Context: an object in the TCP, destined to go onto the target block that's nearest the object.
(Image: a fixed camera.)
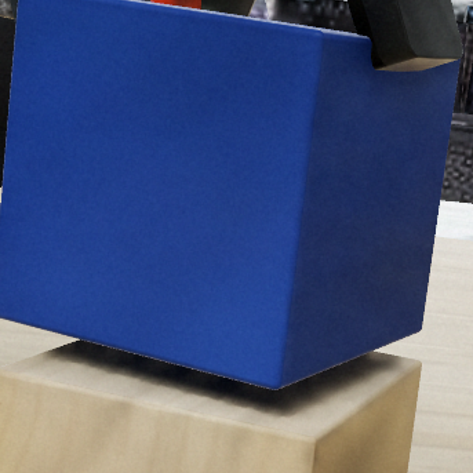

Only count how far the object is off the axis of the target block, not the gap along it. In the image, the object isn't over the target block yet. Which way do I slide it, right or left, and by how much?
Right, 1.6 mm
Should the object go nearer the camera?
Yes
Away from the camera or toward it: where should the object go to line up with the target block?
Toward it
